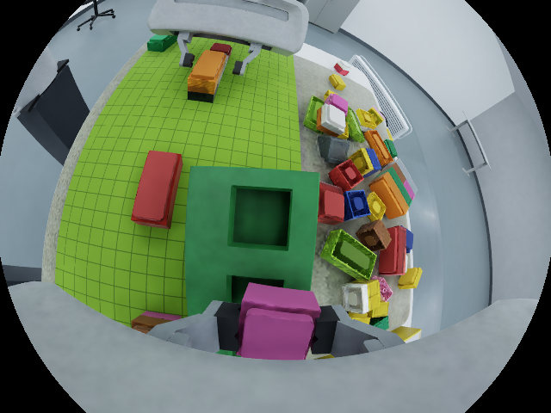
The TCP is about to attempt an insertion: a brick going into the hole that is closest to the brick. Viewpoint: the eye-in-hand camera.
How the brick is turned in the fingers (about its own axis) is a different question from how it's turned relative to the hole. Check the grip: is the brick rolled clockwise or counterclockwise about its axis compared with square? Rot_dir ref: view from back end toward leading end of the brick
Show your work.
Across its leading end, its midline runs from [245, 309] to [306, 317]
Square in the fingers, that would run from [245, 312] to [307, 314]
So it's rolled about 7° clockwise
Answer: Clockwise

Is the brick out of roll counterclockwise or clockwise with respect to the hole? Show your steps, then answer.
Across its leading end, its midline runs from [245, 309] to [306, 317]
Matched to the hole, that would run from [245, 311] to [307, 315]
So it's rolled about 5° clockwise
Answer: Clockwise

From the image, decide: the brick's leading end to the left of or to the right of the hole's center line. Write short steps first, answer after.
Leading end at [276, 314], hole at [254, 304]
Gap along the axis ≈ 11.0 mm
Pushed straight in, it lands at [276, 304]
Its miss has a component of 21.5 px right
Scale that way ≈ 1.8 px/mm
Offset = 21.5 / 1.8 = 11.9 mm
Answer: Right

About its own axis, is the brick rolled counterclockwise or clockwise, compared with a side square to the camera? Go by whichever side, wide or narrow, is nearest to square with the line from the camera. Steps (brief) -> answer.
Across its leading end, its midline runs from [245, 309] to [306, 317]
Square to the camera, that would run from [245, 312] to [307, 314]
So it's rolled about 8° clockwise
Answer: Clockwise

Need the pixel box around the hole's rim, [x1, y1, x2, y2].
[226, 274, 286, 328]

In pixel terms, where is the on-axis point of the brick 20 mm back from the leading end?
[275, 338]

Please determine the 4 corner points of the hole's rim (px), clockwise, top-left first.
[226, 274], [286, 279], [281, 328], [226, 323]

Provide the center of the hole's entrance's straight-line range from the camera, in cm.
11.2 cm

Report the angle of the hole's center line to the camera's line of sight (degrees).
28°

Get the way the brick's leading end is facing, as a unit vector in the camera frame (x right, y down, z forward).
[0.01, 0.00, 1.00]

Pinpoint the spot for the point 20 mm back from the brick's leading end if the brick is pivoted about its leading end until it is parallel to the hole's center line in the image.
[276, 337]

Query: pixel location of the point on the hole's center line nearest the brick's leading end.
[252, 313]

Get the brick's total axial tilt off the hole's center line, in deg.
2°
